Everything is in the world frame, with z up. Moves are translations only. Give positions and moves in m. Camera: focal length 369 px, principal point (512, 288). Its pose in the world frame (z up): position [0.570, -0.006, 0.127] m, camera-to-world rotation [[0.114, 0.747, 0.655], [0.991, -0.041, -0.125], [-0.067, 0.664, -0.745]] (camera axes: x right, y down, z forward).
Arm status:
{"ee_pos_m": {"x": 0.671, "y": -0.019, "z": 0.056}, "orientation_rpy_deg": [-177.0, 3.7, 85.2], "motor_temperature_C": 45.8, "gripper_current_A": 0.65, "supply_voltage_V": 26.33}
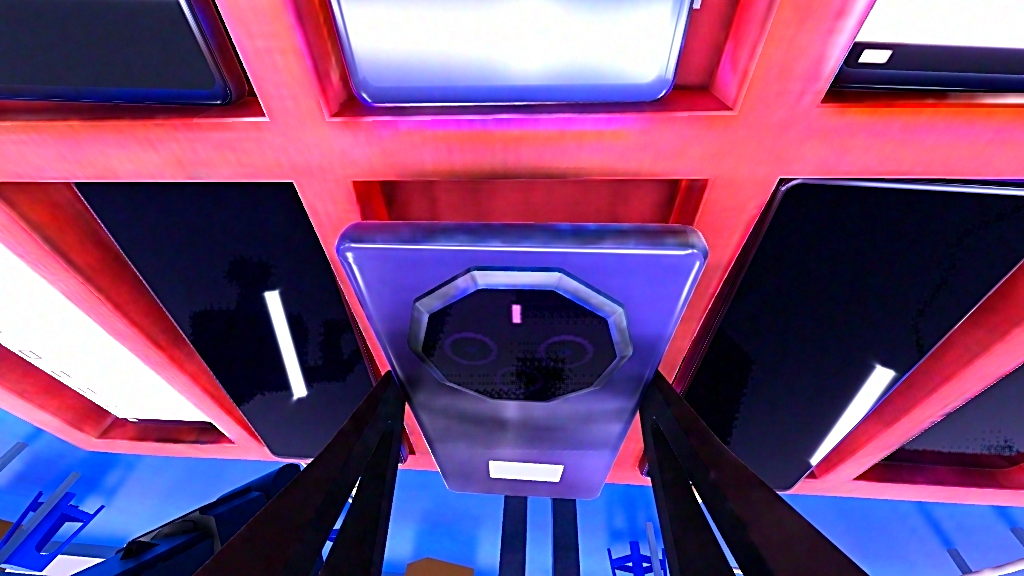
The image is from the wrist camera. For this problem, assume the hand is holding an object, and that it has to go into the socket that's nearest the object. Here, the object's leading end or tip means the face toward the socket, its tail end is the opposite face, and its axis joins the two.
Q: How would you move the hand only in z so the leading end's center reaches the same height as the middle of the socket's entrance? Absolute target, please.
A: {"x": 0.671, "y": -0.019, "z": 0.040}
